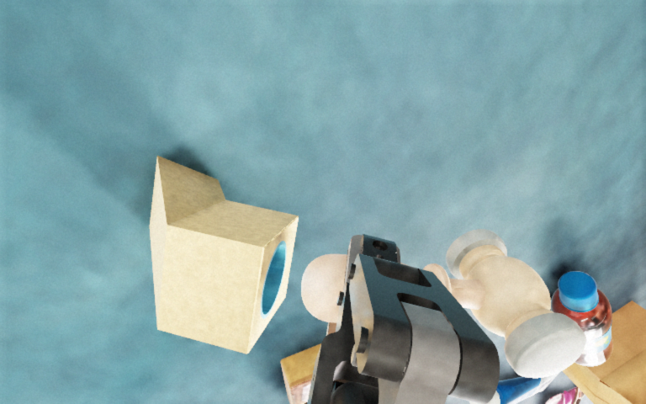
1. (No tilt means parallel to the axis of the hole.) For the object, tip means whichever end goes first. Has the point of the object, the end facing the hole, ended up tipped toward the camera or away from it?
Toward the camera

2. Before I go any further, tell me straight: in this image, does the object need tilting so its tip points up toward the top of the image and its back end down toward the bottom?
Yes

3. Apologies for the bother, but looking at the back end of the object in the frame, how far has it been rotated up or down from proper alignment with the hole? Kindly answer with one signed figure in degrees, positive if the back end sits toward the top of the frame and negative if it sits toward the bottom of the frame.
+11°

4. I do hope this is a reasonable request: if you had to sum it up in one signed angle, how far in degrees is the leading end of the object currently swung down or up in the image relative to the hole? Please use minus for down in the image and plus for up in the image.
-11°
